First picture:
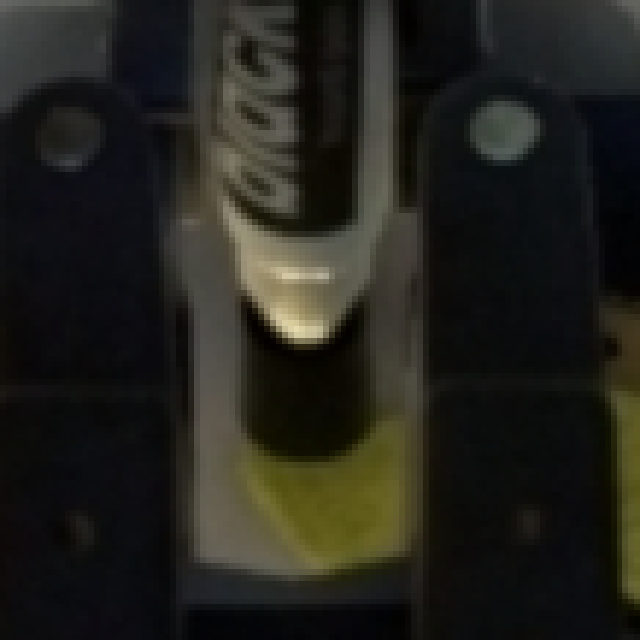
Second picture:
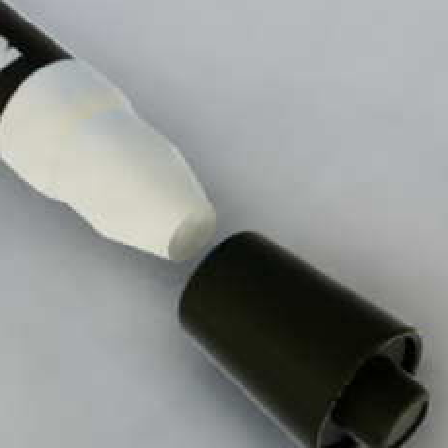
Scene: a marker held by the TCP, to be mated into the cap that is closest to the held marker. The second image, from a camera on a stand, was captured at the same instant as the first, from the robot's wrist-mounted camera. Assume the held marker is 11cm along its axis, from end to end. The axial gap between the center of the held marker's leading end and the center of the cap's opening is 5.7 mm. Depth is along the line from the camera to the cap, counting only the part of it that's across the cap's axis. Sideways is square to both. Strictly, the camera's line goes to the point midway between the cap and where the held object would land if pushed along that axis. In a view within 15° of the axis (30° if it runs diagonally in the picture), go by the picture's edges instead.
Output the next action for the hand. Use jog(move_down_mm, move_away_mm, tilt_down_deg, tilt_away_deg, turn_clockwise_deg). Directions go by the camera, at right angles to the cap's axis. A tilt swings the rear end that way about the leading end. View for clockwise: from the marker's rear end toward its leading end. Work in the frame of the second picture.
jog(2.4, 3.3, 2, 1, 0)
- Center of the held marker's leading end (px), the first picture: [305, 309]
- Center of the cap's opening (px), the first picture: [303, 307]
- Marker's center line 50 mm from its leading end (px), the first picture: [302, 36]
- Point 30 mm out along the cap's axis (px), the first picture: [296, 152]
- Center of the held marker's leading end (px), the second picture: [192, 234]
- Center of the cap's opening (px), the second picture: [223, 283]
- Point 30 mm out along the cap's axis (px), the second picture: [67, 162]
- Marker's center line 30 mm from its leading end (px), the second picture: [42, 110]
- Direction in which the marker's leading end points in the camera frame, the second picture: [0.64, 0.54, -0.54]
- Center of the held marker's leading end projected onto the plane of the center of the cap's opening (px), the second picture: [225, 260]
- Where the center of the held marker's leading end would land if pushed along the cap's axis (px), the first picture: [306, 336]
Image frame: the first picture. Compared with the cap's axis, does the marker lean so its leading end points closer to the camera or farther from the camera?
Farther
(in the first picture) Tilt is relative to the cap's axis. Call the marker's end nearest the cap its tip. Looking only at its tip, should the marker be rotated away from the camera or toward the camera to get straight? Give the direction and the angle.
Toward the camera, 2°
